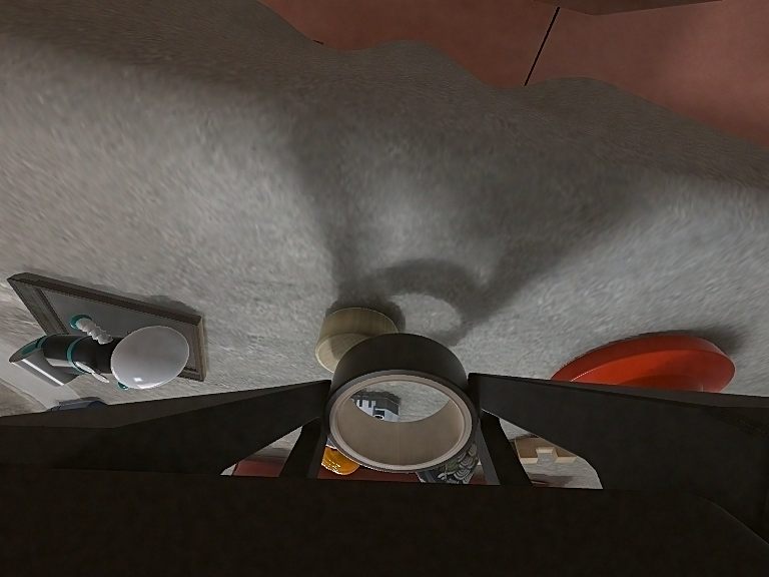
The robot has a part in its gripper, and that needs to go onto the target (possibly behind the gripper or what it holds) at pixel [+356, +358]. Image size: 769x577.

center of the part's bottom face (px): (399,386)
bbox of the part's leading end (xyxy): [334, 332, 466, 429]
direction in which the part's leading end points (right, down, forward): [0.05, -0.45, 0.89]
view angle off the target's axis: 57°
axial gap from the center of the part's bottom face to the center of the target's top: 8.4 mm
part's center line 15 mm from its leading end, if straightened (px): (399,428)
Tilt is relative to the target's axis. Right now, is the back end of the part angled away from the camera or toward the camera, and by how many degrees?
Toward the camera, 15 degrees
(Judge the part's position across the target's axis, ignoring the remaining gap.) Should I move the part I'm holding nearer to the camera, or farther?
I should move it nearer.
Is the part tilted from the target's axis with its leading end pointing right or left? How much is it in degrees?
right, 1°
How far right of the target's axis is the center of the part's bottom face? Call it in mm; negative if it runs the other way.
16.7
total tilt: 15°
